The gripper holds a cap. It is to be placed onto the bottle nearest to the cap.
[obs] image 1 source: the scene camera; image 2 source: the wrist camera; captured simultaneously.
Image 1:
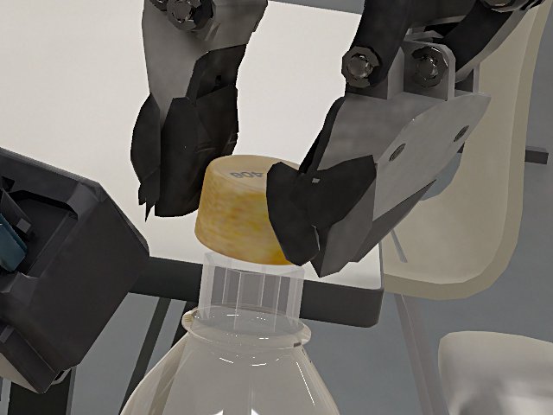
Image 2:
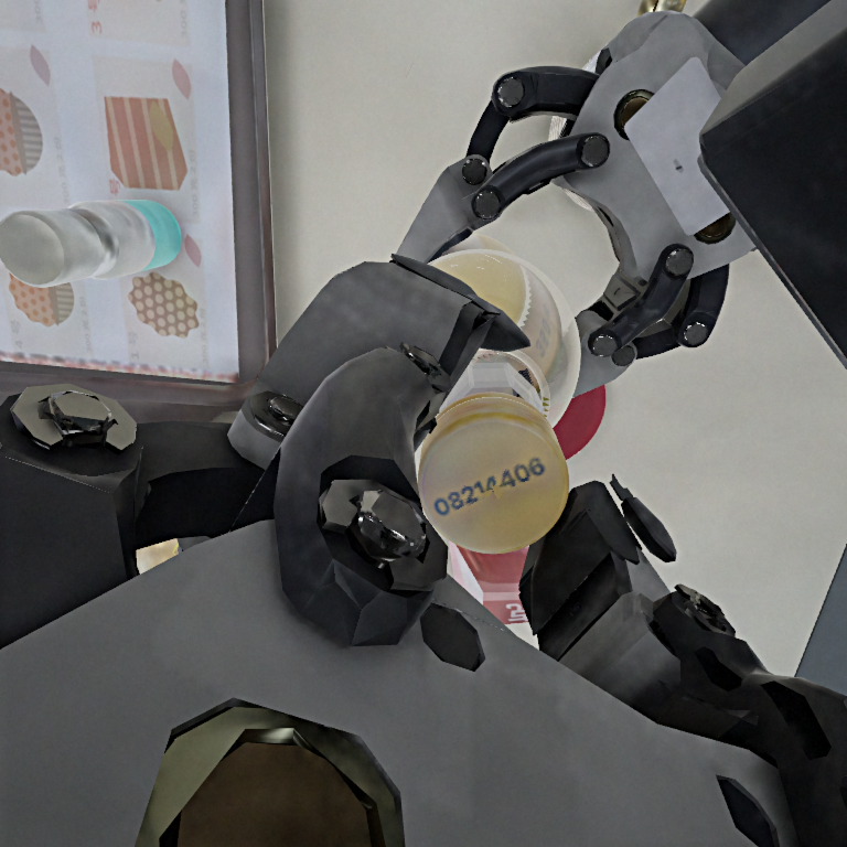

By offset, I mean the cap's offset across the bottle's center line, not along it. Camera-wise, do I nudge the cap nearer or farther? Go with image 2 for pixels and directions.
nearer
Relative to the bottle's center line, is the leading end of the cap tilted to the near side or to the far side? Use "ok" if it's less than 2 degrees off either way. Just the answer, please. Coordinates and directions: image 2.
Far side
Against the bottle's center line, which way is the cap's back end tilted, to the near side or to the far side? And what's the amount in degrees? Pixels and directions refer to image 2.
Near side, 6 degrees
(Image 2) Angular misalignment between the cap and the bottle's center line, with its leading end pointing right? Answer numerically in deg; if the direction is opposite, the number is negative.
1
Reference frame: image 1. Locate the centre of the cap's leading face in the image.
(255, 242)
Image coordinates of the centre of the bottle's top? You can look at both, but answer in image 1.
(254, 261)
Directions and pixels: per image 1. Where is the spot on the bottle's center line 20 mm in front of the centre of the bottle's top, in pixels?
(264, 177)
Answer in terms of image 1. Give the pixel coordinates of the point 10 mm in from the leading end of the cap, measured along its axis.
(262, 202)
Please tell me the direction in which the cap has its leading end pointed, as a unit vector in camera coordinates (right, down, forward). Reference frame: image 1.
[-0.17, 0.93, 0.32]
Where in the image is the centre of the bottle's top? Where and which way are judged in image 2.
(492, 430)
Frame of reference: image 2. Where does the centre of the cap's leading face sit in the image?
(489, 457)
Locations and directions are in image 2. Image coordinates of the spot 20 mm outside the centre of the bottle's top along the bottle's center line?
(499, 471)
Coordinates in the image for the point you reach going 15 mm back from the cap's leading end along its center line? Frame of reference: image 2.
(492, 484)
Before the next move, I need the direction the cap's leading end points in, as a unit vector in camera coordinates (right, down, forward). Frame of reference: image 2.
[0.07, -0.28, 0.96]
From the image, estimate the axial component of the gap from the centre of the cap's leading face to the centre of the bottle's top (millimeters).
3 mm
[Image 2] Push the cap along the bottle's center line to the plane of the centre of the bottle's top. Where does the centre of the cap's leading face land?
(488, 451)
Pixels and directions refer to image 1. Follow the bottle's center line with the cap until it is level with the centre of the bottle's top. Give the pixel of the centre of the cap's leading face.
(254, 255)
